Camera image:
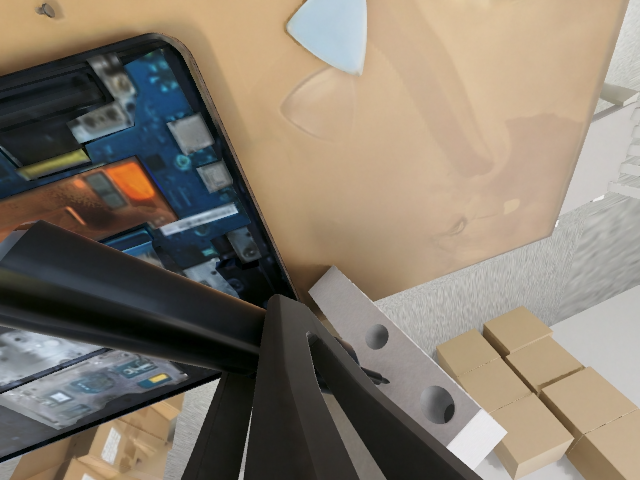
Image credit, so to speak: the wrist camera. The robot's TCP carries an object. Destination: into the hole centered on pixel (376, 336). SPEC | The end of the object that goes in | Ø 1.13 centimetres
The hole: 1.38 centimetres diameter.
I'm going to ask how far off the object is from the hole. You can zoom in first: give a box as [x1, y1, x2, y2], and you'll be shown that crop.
[290, 230, 540, 480]
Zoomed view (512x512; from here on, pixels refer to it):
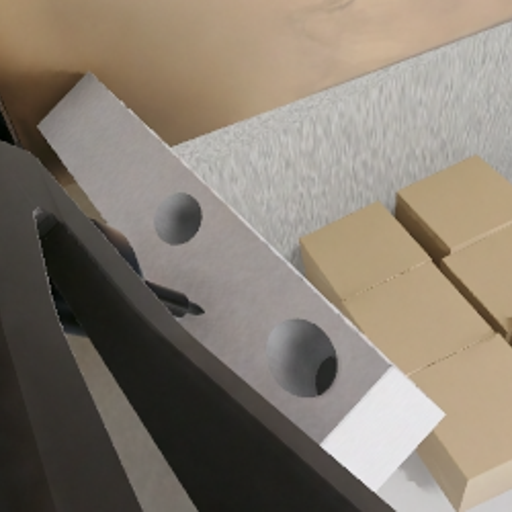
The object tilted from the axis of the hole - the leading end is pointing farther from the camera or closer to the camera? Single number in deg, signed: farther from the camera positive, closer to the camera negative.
0
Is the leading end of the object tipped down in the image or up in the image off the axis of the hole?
Up
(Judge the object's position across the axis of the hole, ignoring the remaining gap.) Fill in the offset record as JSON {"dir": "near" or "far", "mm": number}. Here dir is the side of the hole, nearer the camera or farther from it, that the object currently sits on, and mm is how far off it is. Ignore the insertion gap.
{"dir": "near", "mm": 20}
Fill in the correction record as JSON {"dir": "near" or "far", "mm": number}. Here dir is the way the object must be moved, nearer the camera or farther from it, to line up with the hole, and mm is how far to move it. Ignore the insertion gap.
{"dir": "far", "mm": 20}
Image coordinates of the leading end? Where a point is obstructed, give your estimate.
(203, 311)
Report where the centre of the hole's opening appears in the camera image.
(177, 218)
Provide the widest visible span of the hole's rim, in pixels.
54 px
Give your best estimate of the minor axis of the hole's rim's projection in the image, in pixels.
47 px
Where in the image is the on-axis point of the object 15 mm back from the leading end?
(165, 300)
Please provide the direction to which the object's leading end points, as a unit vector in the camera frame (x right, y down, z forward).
[0.66, 0.47, 0.59]
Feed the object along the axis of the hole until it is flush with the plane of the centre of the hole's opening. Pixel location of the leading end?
(210, 316)
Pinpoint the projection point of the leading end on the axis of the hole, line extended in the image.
(170, 212)
